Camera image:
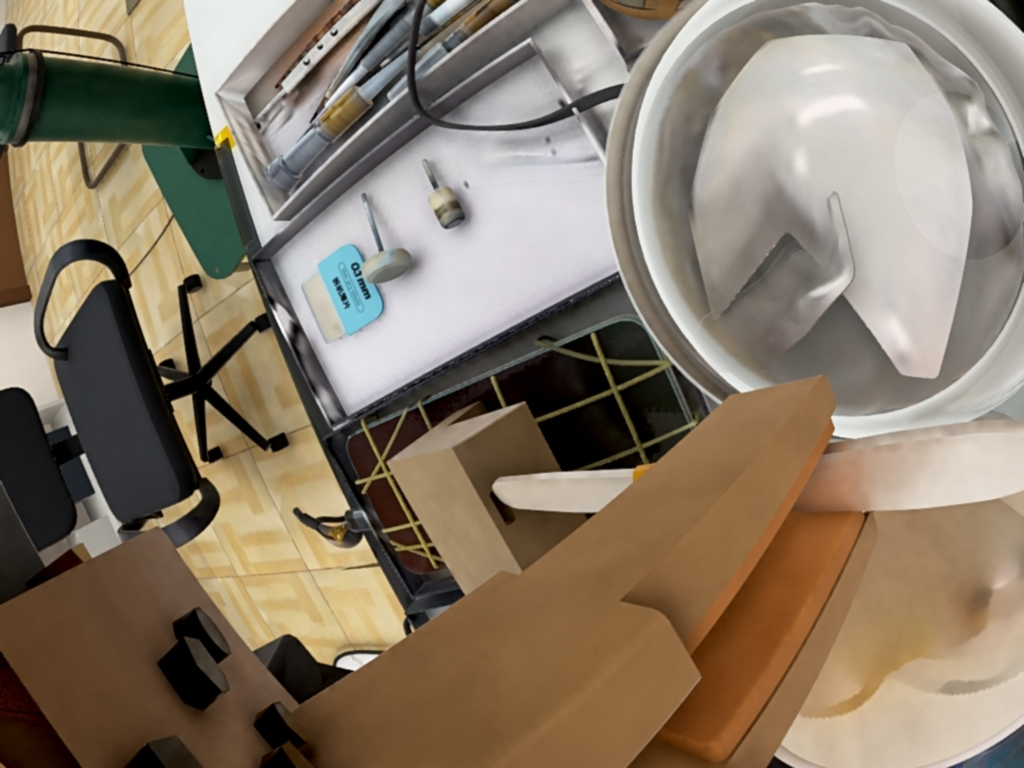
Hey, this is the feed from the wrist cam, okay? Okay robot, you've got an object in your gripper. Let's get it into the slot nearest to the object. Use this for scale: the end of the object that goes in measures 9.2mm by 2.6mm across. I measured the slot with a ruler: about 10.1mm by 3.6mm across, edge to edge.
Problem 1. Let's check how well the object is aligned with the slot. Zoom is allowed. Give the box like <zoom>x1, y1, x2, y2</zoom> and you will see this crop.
<zoom>420, 390, 610, 580</zoom>
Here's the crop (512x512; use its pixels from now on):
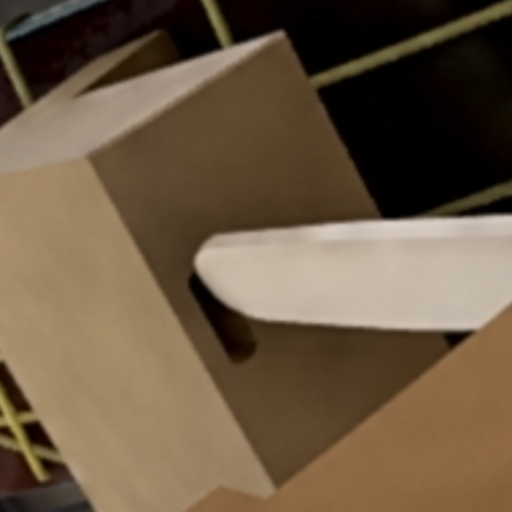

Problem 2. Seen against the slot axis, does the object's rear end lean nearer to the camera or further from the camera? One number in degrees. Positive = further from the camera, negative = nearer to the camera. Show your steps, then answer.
Leading end at (213, 276)
30 mm back along its center line: (408, 272)
If it were straight, that would be at (425, 264)
The difference has a component of 17.3 px nearer to the camera
At about 11.19 px/mm, that's 17.3 / 11.19 = 1.5 mm
Its rear end leans asin(1.5 / 30) = 3° that way, so its leading end points further from the camera
=> -3

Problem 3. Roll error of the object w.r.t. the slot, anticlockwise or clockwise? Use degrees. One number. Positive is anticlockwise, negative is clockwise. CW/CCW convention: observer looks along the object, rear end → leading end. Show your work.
Across its leading end, its midline runs from (193, 251) to (232, 300)
Matched to the slot, that would run from (197, 248) to (228, 303)
So it's rolled about 9° anticlockwise
=> 9

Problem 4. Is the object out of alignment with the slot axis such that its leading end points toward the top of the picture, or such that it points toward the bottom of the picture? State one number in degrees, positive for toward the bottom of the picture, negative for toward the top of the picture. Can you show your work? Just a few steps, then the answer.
Leading end at (213, 276)
30 mm back along its center line: (408, 272)
If it were straight, that would be at (425, 264)
The difference has a component of 7.8 px toward the bottom of the picture
At about 14.16 px/mm, that's 7.8 / 14.16 = 0.6 mm
Its rear end leans asin(0.6 / 30) = 1° that way, so its leading end points toward the top of the picture
=> -1

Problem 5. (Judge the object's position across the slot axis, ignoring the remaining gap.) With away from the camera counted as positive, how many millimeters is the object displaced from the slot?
-5.0 mm

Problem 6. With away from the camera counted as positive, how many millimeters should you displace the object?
5.0 mm

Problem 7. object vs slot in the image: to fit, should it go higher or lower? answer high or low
low

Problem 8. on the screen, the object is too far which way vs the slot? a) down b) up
b

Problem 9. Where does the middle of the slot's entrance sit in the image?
(223, 314)

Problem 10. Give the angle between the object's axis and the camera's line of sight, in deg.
27 degrees

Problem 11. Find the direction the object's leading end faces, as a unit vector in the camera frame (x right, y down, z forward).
[-0.47, 0.19, 0.86]

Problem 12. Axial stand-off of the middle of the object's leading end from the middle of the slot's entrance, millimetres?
6.9 mm

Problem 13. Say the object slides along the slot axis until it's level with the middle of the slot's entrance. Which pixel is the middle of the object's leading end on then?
(176, 278)

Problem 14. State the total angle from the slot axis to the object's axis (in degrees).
3 degrees

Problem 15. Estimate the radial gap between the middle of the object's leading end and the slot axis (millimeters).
6.1 mm
